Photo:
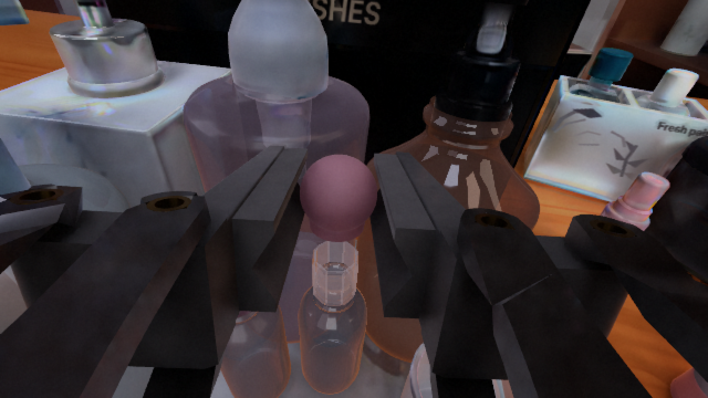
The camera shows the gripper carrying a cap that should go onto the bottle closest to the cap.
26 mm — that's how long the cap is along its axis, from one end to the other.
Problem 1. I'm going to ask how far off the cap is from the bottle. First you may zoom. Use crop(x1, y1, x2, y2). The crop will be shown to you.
crop(230, 130, 390, 290)
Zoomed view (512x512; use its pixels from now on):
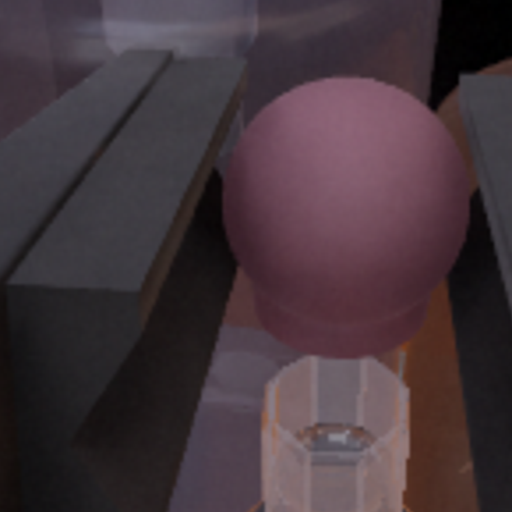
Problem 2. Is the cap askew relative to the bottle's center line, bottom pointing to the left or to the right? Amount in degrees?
Left, 1°
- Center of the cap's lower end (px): (341, 301)
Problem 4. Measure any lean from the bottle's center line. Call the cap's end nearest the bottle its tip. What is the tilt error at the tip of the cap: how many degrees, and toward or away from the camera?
4° toward the camera
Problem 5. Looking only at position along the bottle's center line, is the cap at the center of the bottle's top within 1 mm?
No
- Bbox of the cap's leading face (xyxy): [253, 249, 428, 360]
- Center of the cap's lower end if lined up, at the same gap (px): (343, 300)
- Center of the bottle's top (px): (338, 401)
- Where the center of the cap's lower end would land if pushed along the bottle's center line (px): (336, 402)
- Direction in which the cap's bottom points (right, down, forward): [-0.08, 0.82, 0.56]
